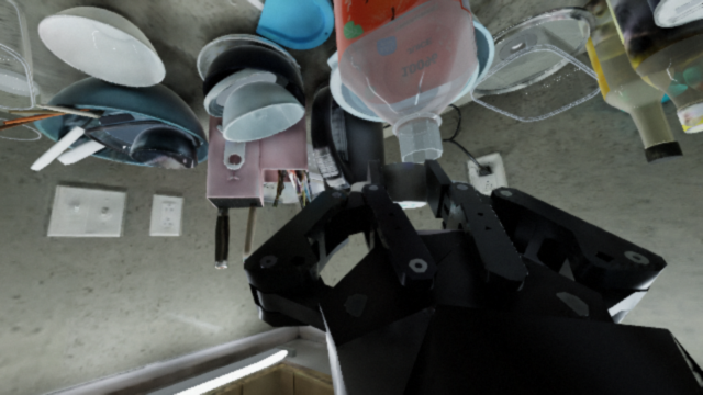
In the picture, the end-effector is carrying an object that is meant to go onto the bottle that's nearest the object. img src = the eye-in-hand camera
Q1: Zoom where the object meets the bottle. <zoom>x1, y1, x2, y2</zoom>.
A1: <zoom>340, 110, 480, 250</zoom>
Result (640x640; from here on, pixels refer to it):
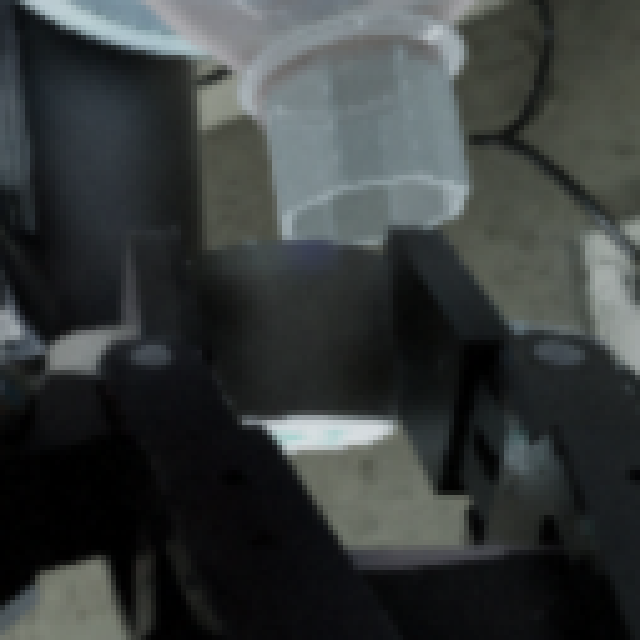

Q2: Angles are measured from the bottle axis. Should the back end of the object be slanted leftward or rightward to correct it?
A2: It should be slanted rightward.

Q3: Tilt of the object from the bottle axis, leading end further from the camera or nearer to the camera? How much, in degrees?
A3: 1 degree nearer

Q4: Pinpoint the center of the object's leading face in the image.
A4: (273, 274)

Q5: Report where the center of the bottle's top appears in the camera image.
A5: (372, 215)

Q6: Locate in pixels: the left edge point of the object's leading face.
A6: (161, 283)

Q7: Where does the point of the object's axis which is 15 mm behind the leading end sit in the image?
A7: (278, 376)

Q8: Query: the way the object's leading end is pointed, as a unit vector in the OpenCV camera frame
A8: [0.00, -0.98, 0.20]

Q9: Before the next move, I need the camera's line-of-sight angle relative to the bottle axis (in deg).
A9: 70

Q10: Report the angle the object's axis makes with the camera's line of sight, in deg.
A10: 73

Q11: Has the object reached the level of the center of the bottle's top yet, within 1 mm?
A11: No

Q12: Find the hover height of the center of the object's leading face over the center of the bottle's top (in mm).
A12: 7

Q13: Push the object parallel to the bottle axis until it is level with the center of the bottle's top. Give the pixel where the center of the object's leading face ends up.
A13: (268, 229)
